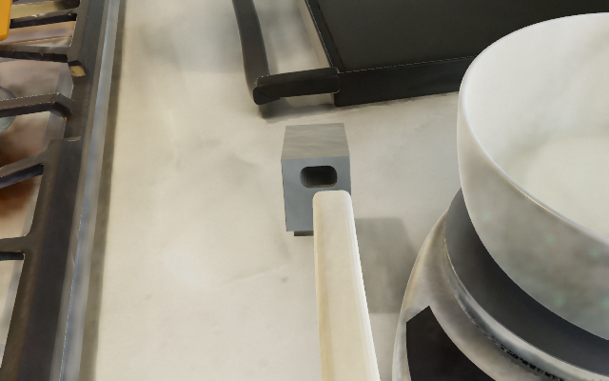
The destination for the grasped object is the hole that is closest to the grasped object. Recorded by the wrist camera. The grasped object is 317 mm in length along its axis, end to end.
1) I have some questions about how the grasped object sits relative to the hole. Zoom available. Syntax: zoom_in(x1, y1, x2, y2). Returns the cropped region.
zoom_in(230, 110, 380, 260)
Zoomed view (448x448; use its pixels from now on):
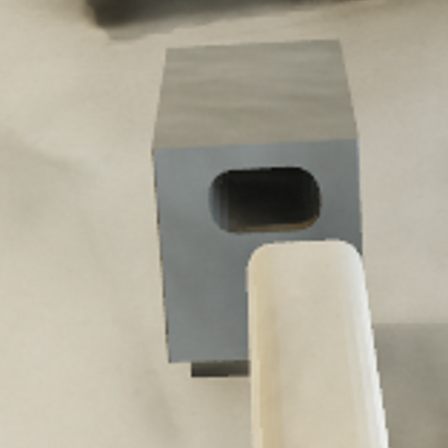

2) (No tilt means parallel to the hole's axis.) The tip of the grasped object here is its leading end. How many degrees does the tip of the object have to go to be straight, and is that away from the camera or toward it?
9°, away from the camera

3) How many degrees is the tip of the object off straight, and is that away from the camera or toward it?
9°, toward the camera

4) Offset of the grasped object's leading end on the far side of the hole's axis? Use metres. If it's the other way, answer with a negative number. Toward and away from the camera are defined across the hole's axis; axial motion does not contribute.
0.0000

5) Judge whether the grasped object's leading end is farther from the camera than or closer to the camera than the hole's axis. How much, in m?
0.0000 m

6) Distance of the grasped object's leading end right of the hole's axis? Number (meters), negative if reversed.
+0.0049

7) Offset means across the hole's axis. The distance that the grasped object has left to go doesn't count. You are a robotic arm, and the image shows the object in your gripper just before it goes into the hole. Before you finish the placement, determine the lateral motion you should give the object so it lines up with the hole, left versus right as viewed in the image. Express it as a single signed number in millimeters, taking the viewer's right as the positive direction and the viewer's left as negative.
-4.9 mm

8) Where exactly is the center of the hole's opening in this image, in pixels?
[264, 200]

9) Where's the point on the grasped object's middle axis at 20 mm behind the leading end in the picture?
[311, 341]

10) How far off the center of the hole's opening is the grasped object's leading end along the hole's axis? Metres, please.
0.0239 m

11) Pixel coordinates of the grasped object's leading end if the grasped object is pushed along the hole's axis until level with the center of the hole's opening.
[298, 198]

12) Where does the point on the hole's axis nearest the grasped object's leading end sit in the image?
[266, 261]

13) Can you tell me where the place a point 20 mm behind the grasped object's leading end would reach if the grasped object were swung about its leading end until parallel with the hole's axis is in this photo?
[308, 318]
